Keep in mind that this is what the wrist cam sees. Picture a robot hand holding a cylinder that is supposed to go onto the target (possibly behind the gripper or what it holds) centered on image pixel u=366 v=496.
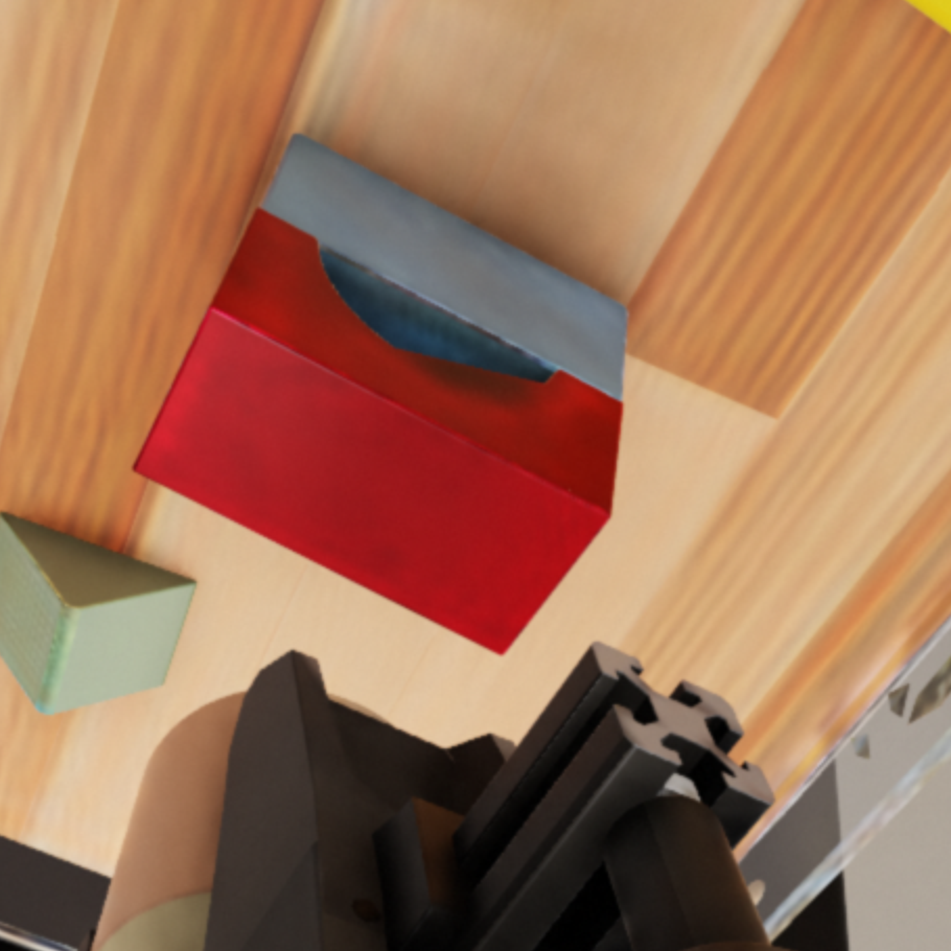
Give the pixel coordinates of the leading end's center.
x=291, y=811

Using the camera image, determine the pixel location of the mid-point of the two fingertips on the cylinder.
x=261, y=861

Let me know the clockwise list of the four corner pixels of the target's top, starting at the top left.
x=208, y=309, x=614, y=515, x=503, y=659, x=129, y=477

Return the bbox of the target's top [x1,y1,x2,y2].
[129, 309, 614, 659]

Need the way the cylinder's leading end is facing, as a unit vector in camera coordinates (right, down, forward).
[0.10, -0.58, 0.81]

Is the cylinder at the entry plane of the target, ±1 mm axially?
No

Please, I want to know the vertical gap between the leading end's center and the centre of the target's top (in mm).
75.2

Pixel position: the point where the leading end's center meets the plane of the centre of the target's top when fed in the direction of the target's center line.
x=399, y=399

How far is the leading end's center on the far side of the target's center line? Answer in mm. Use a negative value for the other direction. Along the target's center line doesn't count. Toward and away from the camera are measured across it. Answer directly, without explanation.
-16.1

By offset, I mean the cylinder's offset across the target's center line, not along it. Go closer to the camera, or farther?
Farther.

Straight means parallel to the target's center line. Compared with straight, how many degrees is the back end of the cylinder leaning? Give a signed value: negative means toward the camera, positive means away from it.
-9°

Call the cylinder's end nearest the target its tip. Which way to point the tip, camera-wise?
Toward the camera.

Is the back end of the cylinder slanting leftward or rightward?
It slants rightward.

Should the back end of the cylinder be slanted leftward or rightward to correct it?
It should be slanted leftward.

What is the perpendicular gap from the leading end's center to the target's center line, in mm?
16.1
